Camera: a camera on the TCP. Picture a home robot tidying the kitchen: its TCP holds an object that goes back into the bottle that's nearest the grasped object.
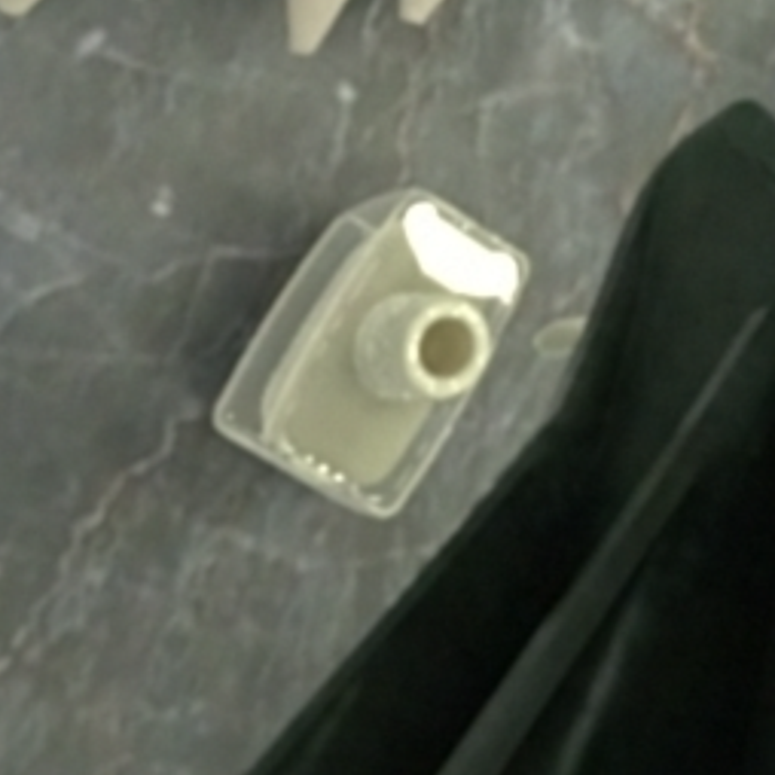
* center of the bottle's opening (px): (446, 347)
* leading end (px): (544, 340)
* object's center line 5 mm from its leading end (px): (568, 336)
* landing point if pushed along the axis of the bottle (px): (461, 341)
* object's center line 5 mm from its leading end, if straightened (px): (565, 340)
